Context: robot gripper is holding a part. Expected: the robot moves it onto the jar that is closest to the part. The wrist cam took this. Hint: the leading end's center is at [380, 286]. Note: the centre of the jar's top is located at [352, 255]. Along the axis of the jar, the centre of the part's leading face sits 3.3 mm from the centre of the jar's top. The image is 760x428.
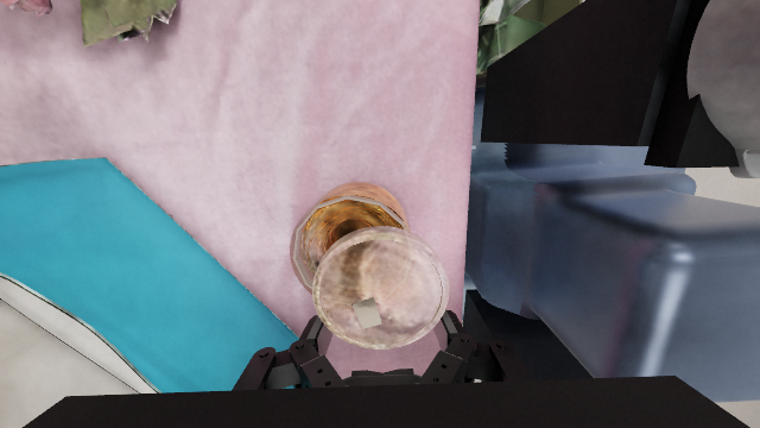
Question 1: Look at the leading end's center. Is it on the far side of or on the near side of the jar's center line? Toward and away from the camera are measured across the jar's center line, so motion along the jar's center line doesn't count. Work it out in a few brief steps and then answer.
Leading end at [380, 286], jar at [352, 255]
Gap along the axis ≈ 3.3 mm
Pushed straight on, it lands at [380, 283]
Its miss has a component of 25.0 px to the far side
Scale that way ≈ 1.3 px/mm
Offset = 25.0 / 1.3 = 19.2 mm
Answer: far side

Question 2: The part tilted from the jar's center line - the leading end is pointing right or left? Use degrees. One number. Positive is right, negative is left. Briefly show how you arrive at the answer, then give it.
Leading end at [380, 286]
10 mm back along its center line: [380, 295]
If it were straight, that would be at [380, 295]
The difference has a component of 0.2 px right
At about 1.55 px/mm, that's 0.2 / 1.55 = 0.1 mm
Its tail end leans asin(0.1 / 10) = 1° that way, so its leading end points left
Answer: -1

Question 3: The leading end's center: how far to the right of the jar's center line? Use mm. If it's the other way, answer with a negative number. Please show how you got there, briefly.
Leading end at [380, 286], jar at [352, 255]
Gap along the axis ≈ 3.3 mm
Pushed straight on, it lands at [380, 283]
Its miss has a component of 30.6 px right
Scale that way ≈ 1.46 px/mm
Offset = 30.6 / 1.46 = 21.0 mm
Answer: 21.0
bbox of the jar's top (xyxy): [293, 198, 412, 305]
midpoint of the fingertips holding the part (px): [382, 314]
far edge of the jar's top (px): [348, 306]
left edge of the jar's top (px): [293, 249]
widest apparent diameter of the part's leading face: 129 px
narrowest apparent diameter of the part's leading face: 111 px
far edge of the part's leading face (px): [374, 337]
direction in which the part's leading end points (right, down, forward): [-0.01, -0.30, 0.95]
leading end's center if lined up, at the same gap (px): [352, 258]
